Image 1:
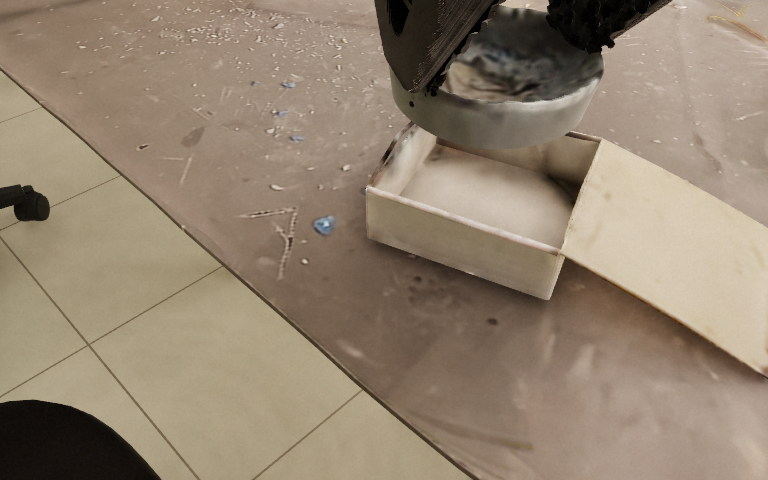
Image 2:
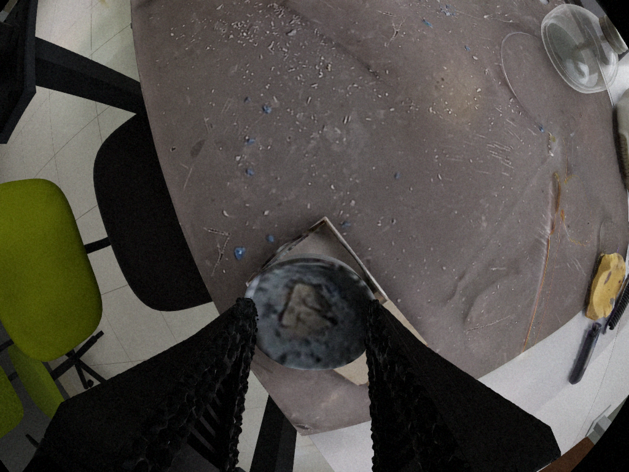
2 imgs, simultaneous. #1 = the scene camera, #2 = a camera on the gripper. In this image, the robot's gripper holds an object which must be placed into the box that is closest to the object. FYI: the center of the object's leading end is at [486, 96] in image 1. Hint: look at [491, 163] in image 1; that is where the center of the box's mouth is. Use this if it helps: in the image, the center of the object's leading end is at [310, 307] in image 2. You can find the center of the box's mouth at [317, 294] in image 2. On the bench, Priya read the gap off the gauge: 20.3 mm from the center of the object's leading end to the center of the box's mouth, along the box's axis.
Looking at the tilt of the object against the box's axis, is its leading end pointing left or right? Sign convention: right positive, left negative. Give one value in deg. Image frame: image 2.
-1
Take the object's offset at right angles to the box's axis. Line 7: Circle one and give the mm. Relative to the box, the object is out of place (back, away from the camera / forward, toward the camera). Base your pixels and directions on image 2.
Forward, toward the camera, 2.6 mm
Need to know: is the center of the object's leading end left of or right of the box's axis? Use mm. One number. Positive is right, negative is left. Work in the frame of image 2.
-3.0
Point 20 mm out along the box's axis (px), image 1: [501, 100]
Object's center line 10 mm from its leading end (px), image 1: [492, 61]
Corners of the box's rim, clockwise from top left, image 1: [439, 98], [602, 140], [560, 249], [368, 188]
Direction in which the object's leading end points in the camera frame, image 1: [-0.03, 0.71, 0.70]
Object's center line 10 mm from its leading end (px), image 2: [309, 318]
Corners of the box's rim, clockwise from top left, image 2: [246, 283], [325, 222], [387, 301], [311, 352]
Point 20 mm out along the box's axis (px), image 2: [316, 312]
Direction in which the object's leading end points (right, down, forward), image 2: [0.02, -0.20, 0.98]
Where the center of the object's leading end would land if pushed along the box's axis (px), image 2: [312, 288]
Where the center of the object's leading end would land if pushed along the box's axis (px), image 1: [477, 160]
